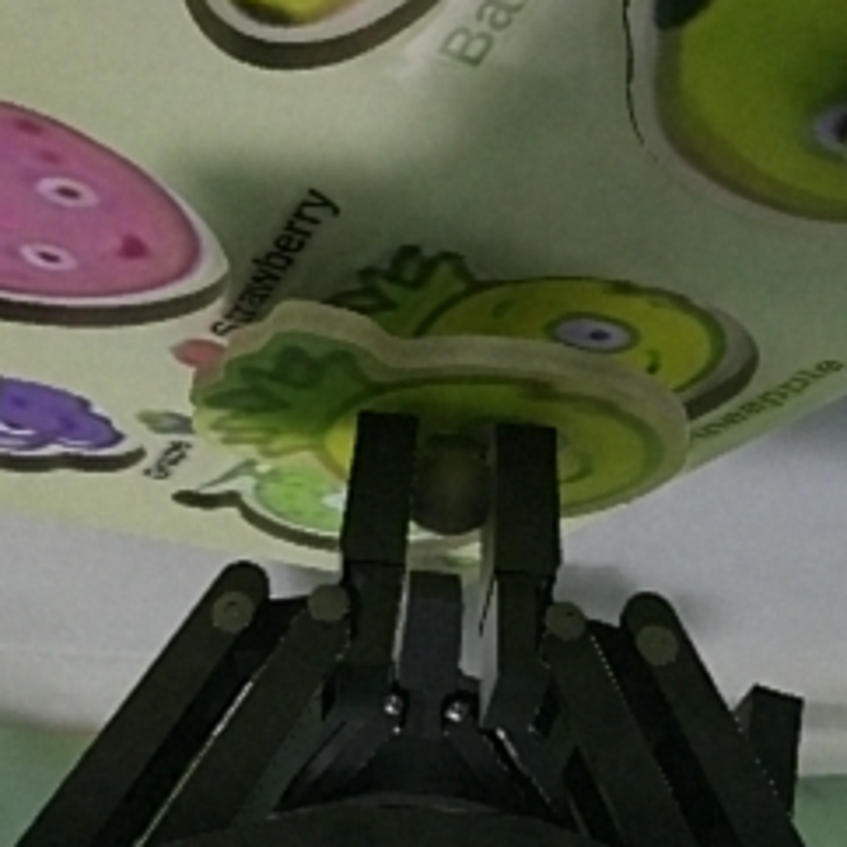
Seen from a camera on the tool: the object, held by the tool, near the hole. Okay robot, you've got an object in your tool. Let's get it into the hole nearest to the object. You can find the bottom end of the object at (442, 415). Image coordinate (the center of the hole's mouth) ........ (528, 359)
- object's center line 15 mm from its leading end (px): (434, 525)
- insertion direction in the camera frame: [0.05, -0.89, 0.45]
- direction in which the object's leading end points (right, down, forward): [0.06, -0.89, 0.46]
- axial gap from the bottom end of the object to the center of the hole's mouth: 12.9 mm
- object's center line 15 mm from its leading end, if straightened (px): (435, 525)
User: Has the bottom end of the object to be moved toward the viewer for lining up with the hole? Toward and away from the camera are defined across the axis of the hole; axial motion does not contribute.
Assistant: no
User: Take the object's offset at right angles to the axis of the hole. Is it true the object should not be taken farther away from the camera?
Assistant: No
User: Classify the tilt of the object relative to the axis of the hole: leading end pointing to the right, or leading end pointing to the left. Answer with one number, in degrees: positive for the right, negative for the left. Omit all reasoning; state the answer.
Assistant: +1
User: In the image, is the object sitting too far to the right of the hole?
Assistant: No
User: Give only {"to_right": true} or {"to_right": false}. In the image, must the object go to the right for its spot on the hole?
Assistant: {"to_right": true}
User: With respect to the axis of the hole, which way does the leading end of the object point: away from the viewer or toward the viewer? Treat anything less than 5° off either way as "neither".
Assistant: neither
